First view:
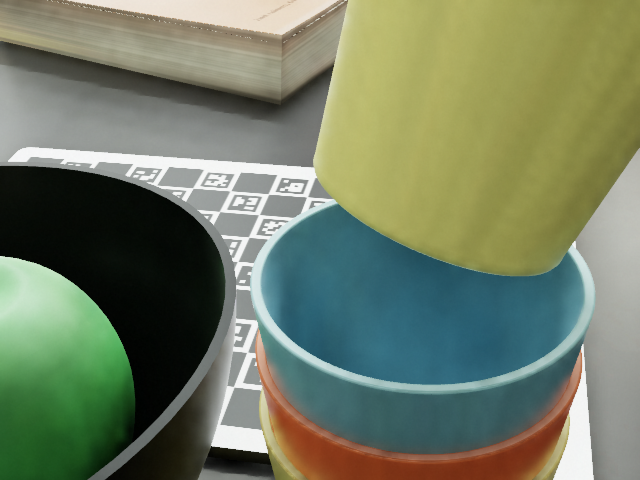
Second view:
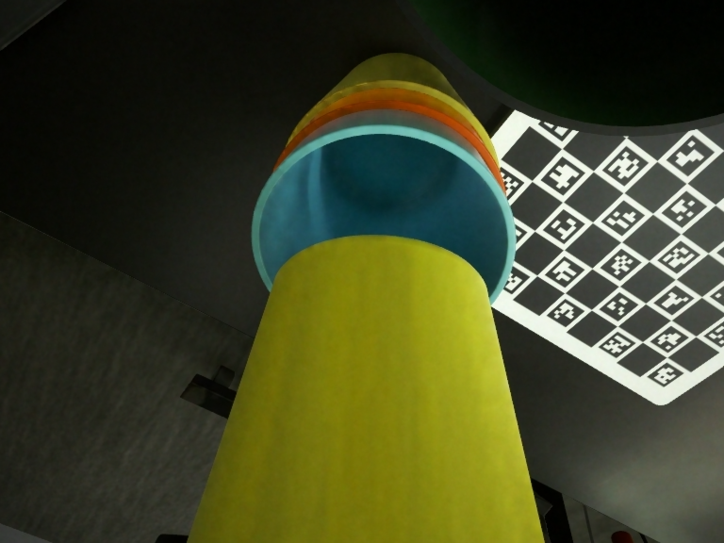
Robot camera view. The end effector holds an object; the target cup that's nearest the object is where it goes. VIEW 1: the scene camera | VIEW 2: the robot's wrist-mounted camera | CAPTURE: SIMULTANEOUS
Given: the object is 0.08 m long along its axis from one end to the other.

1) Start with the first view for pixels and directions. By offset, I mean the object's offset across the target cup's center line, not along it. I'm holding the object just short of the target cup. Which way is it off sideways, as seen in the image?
Right.
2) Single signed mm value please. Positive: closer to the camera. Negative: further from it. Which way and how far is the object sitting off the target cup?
-1.9
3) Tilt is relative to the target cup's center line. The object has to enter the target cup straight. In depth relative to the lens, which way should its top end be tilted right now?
Toward the lens
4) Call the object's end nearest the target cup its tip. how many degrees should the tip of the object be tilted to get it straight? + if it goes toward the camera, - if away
-12°
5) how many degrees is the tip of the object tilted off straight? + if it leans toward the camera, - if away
+12°
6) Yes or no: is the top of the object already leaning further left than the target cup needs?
no
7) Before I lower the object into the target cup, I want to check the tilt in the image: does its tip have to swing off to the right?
Yes
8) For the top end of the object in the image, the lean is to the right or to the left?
right
